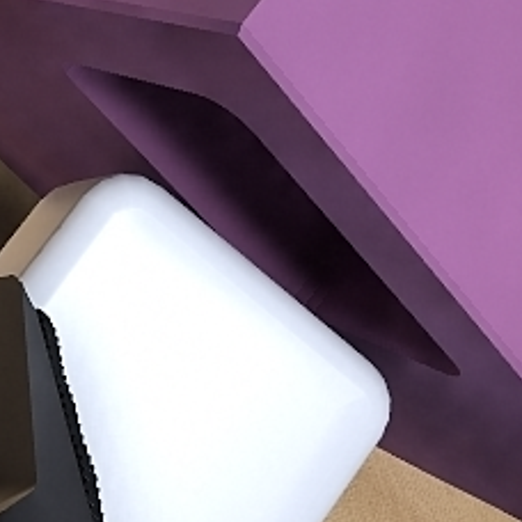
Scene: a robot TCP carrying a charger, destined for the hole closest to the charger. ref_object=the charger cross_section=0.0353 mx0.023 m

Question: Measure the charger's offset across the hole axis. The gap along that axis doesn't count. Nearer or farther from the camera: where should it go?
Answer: nearer
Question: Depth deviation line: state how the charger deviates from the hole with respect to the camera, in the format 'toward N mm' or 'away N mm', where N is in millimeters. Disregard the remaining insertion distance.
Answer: away 14 mm
